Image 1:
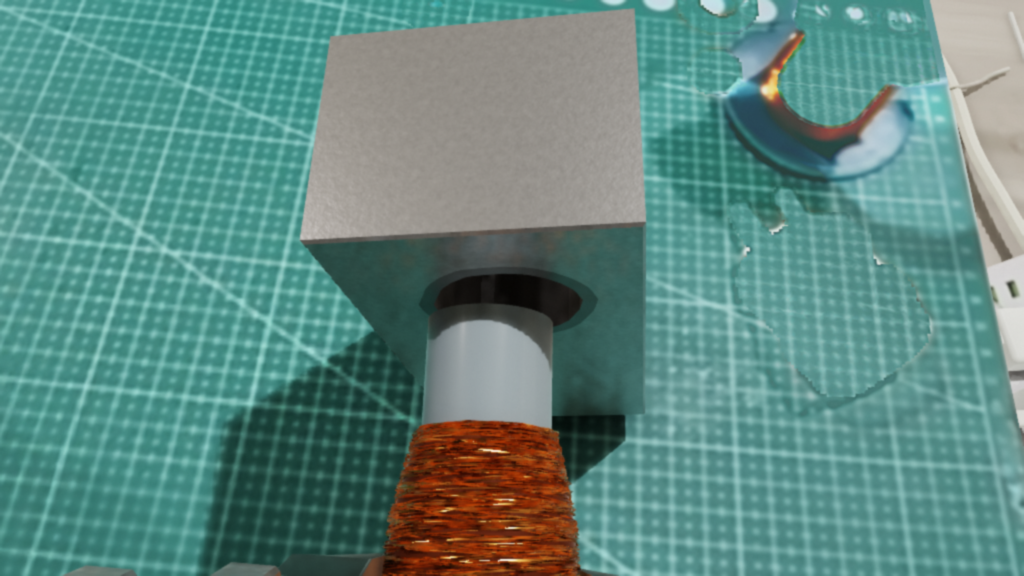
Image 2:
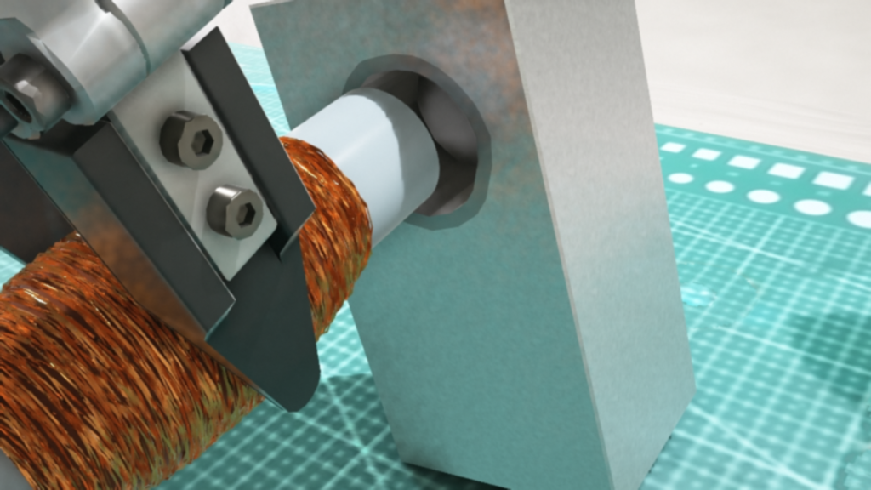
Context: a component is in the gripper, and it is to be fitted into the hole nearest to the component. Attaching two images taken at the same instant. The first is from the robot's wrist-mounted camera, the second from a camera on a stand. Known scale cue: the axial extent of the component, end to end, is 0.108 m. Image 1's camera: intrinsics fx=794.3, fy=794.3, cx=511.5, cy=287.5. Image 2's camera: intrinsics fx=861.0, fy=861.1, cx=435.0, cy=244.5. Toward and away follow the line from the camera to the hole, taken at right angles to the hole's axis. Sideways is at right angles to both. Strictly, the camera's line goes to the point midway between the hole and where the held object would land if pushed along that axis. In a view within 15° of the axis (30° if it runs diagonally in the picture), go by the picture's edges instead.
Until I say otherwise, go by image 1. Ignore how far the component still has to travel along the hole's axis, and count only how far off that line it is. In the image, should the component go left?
No

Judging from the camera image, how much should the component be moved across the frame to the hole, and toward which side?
3.4 mm toward the right

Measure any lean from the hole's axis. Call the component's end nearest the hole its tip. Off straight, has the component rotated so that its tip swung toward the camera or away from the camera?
Toward the camera
